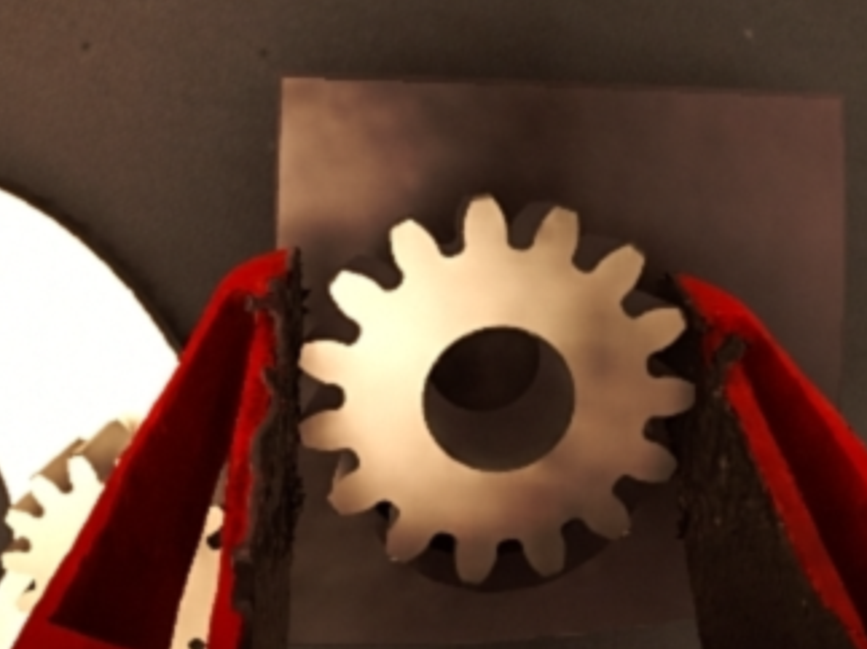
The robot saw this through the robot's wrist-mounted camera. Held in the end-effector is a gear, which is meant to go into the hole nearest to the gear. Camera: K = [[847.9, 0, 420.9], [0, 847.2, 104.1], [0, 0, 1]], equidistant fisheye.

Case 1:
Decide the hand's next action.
Swing the gear's tail end 6 degrees to the right, pivoting on its leading end. Shift the gear 6.5 mm to the right and 18.1 mm toward the bottom of the picture. Then slide it straight in.
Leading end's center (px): [482, 356]
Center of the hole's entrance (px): [508, 456]
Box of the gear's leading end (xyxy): [323, 196, 640, 504]
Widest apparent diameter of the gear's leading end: 318 px
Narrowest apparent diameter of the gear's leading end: 306 px
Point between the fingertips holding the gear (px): [489, 312]
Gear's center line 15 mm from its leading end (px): [491, 379]
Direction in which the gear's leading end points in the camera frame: [0.01, 0.11, 0.99]
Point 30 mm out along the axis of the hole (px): [559, 522]
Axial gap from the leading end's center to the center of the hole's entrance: 13.9 mm
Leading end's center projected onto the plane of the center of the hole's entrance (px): [466, 341]
